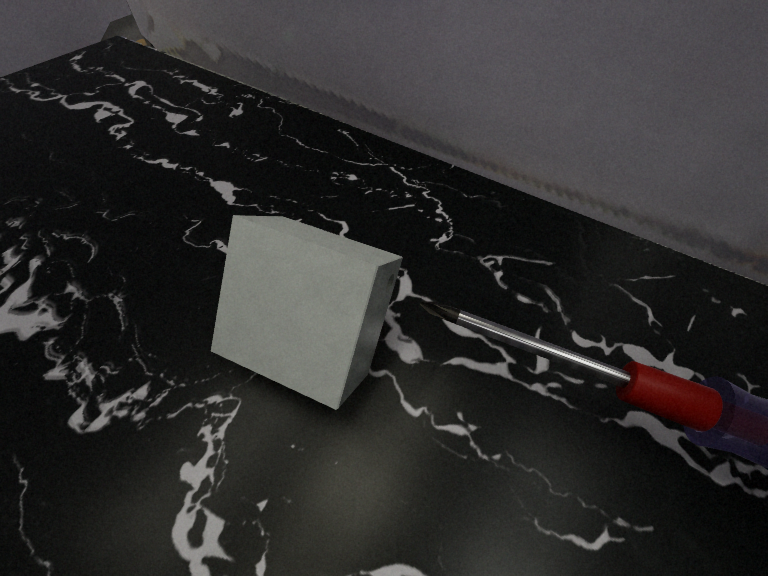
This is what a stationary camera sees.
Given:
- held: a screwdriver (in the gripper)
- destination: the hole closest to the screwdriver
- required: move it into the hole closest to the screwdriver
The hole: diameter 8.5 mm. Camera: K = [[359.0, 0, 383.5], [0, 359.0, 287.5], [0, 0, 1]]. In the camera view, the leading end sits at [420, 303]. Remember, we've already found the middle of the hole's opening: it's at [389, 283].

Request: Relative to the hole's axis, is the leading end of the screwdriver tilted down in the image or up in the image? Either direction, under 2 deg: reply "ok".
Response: ok
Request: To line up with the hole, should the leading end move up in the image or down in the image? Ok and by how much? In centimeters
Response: Up, 0.32 cm
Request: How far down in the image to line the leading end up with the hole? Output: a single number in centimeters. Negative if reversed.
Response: -0.32
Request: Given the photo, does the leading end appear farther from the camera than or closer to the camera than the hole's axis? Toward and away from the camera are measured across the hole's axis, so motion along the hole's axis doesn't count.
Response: Farther
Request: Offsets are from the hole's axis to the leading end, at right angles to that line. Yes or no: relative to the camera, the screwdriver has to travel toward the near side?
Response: Yes
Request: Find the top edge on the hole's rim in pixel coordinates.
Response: [393, 273]
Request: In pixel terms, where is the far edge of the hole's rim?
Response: [392, 284]
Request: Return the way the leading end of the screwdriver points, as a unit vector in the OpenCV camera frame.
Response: [-0.91, -0.34, 0.25]
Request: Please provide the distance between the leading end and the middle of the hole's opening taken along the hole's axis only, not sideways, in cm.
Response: 1.39 cm
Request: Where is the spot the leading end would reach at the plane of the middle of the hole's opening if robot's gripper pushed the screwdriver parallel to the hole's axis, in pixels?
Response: [389, 291]
